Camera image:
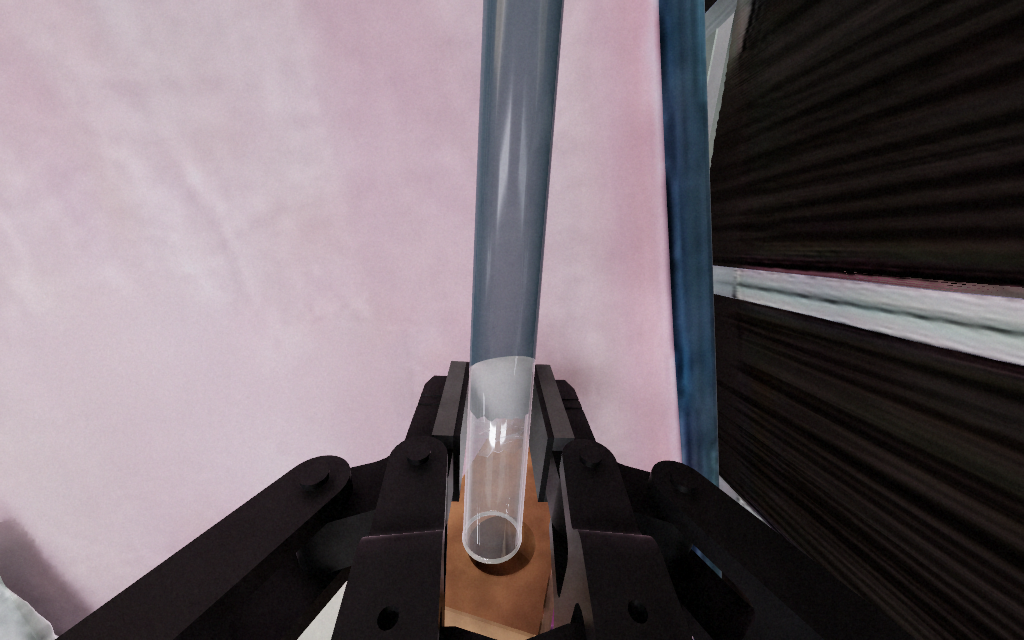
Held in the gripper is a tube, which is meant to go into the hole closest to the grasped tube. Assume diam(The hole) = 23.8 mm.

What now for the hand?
Tilt the tube's tail end 5 deg left, pivoting on its leading end. Move the tube 3 mm right. Then guide it straight in.
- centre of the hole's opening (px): [501, 542]
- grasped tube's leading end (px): [492, 537]
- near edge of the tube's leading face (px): [492, 565]
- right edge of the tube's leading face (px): [521, 536]
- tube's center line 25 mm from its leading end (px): [495, 474]
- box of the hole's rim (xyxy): [467, 515, 535, 576]
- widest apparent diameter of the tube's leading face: 60 px
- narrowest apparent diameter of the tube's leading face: 51 px
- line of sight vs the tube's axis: 45 deg
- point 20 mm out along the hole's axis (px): [500, 493]
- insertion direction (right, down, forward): [0.02, 0.98, 0.22]
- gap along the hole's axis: 2 mm
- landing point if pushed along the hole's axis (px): [492, 542]
